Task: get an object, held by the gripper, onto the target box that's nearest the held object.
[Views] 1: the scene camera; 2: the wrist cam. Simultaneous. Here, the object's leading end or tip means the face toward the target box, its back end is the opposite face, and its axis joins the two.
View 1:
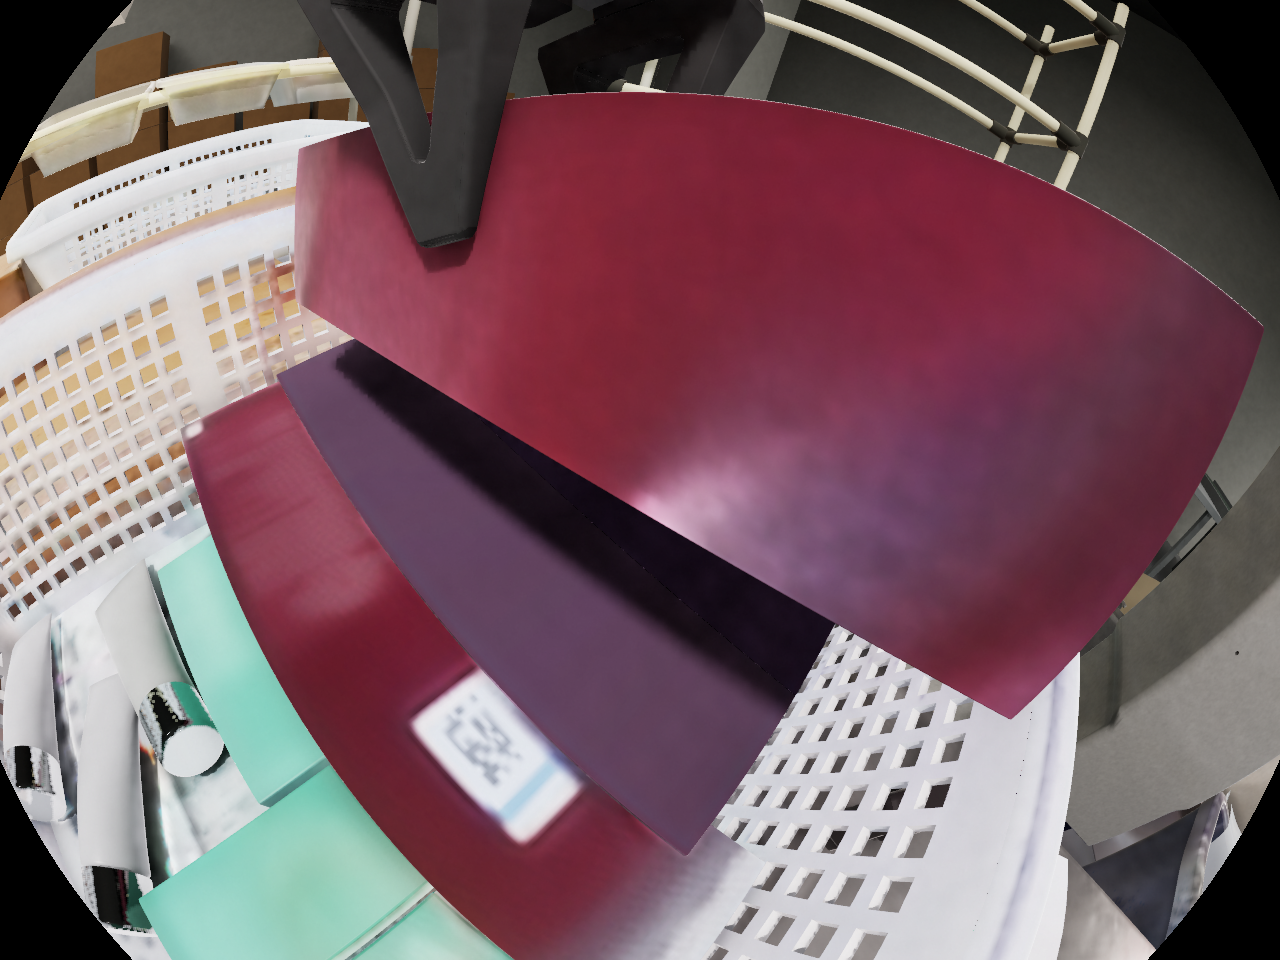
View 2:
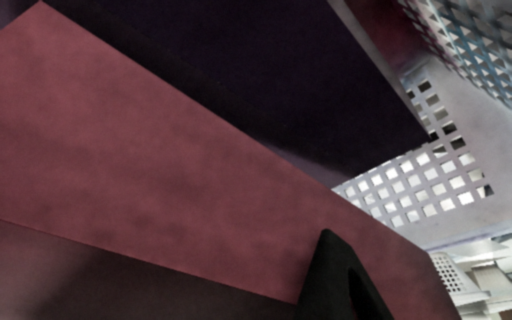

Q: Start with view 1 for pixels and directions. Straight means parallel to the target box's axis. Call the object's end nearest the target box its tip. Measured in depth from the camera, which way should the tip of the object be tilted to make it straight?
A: Away from the camera
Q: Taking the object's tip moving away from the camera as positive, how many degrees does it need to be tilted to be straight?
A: 12°
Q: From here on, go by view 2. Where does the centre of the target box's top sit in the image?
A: (230, 137)
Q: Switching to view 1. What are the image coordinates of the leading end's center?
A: (543, 366)
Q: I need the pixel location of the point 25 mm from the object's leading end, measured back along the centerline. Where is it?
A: (556, 261)
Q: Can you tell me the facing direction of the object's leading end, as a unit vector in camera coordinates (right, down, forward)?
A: [-0.19, 0.82, 0.54]
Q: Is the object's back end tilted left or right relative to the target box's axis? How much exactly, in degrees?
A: 1 degree left
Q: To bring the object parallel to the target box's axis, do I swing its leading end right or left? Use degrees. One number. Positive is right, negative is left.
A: -1
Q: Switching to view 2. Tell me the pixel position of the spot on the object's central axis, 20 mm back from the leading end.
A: (283, 250)
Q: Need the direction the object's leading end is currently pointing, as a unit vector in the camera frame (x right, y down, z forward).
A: [-0.07, -0.71, 0.70]
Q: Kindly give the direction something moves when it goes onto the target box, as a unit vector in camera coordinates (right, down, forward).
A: [-0.11, -0.83, 0.54]
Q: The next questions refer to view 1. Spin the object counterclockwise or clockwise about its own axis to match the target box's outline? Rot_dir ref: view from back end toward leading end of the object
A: clockwise
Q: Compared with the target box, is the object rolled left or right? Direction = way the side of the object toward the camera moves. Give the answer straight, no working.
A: right
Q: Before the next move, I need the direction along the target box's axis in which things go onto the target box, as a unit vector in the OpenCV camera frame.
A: [-0.24, 0.69, 0.68]
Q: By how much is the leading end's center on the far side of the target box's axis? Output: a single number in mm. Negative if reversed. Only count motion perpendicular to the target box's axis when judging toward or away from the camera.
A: 0
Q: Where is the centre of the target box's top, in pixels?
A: (460, 499)
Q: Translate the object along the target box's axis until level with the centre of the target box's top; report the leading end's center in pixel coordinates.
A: (525, 501)
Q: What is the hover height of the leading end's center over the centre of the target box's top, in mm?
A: 48
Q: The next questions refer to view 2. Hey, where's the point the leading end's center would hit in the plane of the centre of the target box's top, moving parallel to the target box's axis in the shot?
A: (265, 132)
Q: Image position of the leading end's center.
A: (278, 211)
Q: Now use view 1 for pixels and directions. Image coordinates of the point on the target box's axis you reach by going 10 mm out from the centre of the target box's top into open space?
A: (460, 475)
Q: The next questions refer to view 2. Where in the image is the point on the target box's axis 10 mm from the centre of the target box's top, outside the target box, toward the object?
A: (232, 152)
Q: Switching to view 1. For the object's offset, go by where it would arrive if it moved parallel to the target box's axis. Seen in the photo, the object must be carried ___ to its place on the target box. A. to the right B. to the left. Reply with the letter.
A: B
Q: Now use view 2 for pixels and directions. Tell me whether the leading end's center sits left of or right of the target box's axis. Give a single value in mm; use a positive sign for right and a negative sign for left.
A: 19
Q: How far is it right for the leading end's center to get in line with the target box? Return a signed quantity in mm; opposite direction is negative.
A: -19
